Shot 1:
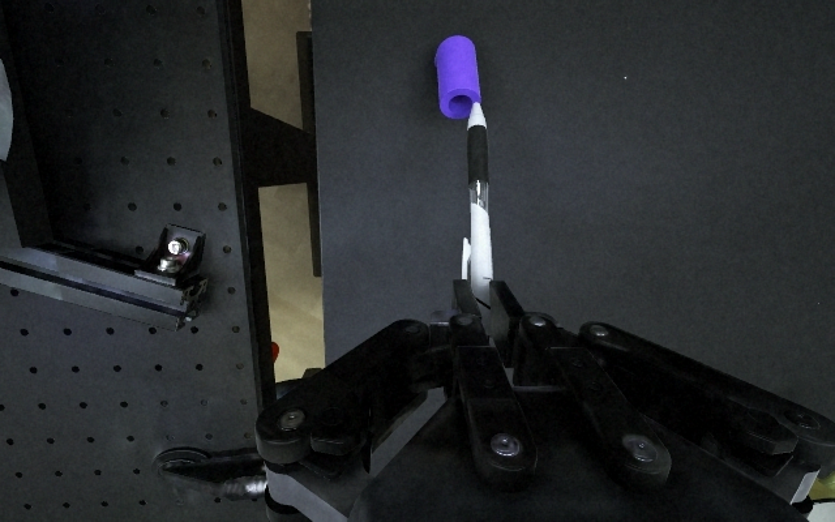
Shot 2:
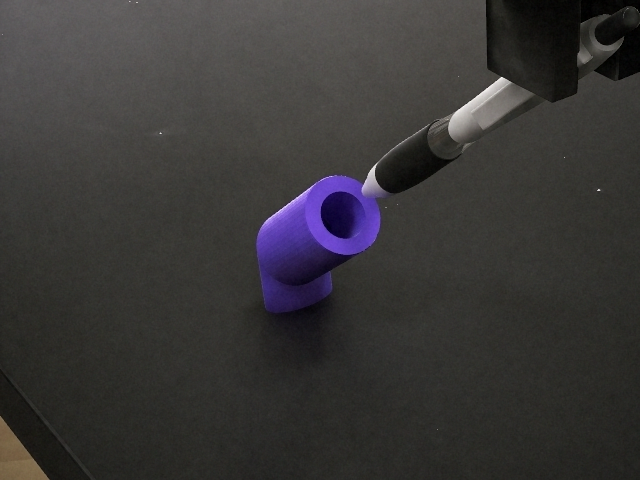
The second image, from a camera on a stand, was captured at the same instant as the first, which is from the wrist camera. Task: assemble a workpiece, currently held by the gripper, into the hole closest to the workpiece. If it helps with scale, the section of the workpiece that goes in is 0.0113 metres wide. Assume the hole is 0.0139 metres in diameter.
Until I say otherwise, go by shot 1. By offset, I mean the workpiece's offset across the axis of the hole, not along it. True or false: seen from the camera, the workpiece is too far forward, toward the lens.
True

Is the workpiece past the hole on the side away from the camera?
No

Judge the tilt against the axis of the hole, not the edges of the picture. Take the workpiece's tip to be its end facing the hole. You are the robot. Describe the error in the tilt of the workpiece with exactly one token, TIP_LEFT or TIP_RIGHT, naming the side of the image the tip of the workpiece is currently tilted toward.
TIP_RIGHT

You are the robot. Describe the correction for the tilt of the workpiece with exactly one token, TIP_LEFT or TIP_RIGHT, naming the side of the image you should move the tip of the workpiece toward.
TIP_LEFT
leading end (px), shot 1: (476, 104)
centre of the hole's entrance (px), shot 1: (460, 104)
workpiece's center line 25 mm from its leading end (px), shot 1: (477, 140)
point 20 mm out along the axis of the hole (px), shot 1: (462, 132)
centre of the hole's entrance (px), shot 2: (343, 214)
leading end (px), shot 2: (367, 191)
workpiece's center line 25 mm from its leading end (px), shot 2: (401, 168)
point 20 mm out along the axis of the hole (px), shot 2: (372, 196)
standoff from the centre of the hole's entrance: 4 mm
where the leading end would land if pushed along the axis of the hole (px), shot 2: (362, 194)
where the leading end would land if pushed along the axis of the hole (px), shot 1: (475, 99)
